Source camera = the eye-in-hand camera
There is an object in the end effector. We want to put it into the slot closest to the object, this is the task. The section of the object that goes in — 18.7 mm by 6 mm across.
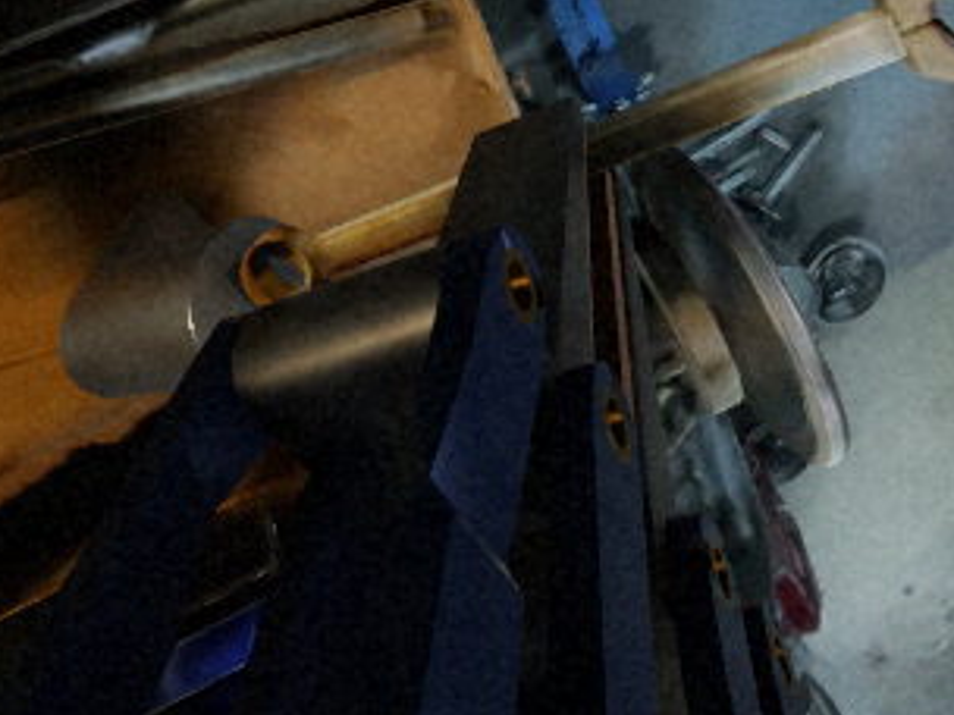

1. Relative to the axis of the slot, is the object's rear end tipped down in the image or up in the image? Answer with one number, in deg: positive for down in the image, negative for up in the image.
-7
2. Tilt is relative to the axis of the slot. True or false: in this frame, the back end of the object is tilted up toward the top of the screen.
True
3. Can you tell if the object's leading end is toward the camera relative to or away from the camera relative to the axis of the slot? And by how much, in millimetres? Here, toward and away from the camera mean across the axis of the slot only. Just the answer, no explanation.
Toward, 6.2 mm
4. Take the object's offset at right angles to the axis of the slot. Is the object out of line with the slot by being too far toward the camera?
Yes
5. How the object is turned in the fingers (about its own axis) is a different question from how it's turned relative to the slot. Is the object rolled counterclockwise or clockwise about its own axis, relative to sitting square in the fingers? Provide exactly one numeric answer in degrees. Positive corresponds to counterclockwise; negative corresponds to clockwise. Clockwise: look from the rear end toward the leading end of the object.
-10
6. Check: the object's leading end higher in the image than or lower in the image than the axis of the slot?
Higher
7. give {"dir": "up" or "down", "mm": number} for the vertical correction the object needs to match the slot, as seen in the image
{"dir": "down", "mm": 2.0}
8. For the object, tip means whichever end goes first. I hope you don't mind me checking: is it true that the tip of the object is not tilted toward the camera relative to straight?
No
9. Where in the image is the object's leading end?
(254, 284)
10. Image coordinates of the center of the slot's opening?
(259, 292)
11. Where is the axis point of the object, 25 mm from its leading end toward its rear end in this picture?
(342, 249)
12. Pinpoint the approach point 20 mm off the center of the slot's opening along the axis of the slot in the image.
(318, 279)
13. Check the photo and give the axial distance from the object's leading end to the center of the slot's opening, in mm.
6.5 mm
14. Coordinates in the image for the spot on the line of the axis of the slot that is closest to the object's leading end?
(277, 288)
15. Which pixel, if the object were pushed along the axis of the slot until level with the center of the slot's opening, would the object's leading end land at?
(236, 288)
